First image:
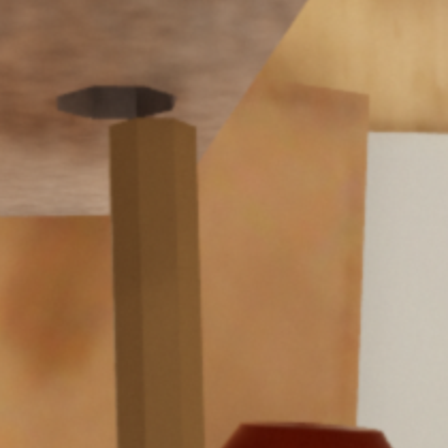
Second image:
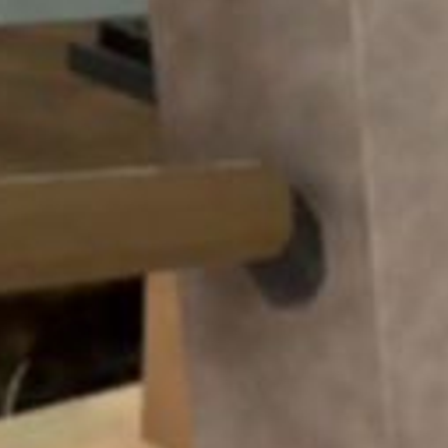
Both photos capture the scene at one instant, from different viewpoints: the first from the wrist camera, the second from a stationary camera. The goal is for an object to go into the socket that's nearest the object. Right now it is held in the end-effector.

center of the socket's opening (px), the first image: (116, 103)
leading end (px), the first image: (151, 131)
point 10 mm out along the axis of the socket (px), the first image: (120, 201)
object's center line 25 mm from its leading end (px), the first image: (158, 382)
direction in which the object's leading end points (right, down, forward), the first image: [-0.03, -1.00, 0.00]
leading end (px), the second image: (263, 209)
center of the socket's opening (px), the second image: (282, 246)
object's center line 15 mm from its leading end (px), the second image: (107, 224)
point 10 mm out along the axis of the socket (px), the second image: (188, 266)
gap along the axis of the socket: 3.9 mm
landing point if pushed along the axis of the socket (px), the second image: (299, 203)
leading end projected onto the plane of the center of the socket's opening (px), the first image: (149, 91)
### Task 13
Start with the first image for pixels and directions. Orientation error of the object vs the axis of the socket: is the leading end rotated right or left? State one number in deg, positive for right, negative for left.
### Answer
1
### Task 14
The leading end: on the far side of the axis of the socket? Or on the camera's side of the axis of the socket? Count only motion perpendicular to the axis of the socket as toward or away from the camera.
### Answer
camera's side
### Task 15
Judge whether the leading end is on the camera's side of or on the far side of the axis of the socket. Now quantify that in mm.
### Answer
camera's side, 4.1 mm
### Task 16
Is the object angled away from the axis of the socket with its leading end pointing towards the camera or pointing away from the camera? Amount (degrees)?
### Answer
away, 4 degrees
